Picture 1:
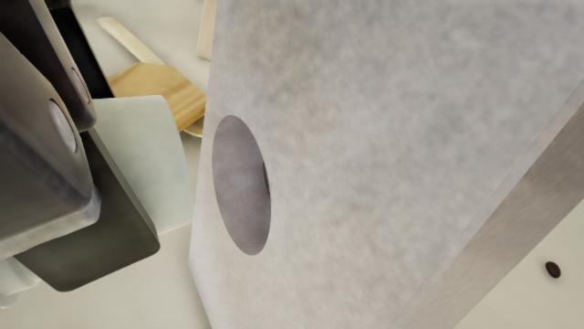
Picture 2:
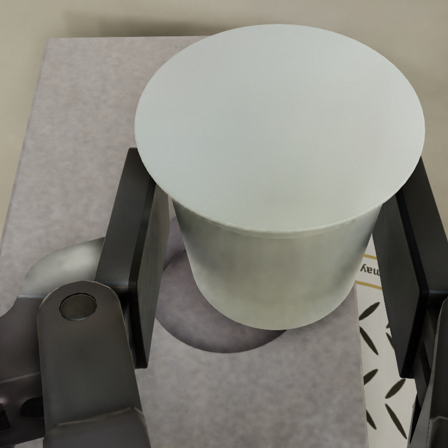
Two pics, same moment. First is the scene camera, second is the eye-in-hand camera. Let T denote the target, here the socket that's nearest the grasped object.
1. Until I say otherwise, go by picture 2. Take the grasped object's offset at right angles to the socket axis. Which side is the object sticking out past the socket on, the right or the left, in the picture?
right
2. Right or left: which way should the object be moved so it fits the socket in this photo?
left
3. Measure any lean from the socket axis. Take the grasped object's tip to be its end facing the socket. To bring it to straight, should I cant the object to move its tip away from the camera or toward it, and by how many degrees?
Tip away from the camera, 7°
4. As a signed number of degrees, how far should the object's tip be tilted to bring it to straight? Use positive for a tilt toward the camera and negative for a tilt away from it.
-7°
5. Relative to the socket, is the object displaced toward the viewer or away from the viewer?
Toward the viewer
